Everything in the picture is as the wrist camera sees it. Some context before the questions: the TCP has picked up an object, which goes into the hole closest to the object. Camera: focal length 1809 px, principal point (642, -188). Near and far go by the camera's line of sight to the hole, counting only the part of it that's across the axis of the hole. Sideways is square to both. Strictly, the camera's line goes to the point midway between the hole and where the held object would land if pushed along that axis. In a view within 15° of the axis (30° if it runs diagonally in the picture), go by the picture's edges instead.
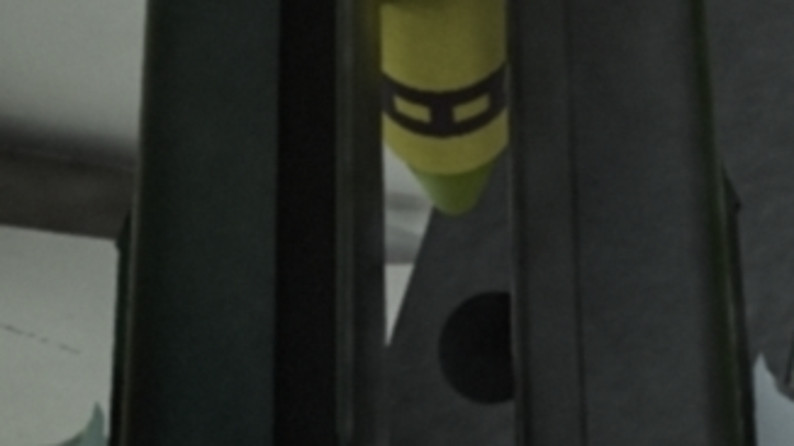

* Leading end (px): (455, 192)
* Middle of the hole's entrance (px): (493, 346)
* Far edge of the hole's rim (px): (472, 296)
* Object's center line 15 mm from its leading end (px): (447, 95)
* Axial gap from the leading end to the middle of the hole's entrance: 22 mm
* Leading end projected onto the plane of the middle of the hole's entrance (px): (497, 296)
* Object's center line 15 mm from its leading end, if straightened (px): (417, 99)
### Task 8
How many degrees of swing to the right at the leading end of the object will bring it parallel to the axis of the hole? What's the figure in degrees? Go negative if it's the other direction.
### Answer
6
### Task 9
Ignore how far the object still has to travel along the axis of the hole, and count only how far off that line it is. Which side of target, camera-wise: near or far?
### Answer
Far.
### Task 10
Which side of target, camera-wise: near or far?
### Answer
Far.
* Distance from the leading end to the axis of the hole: 4 mm
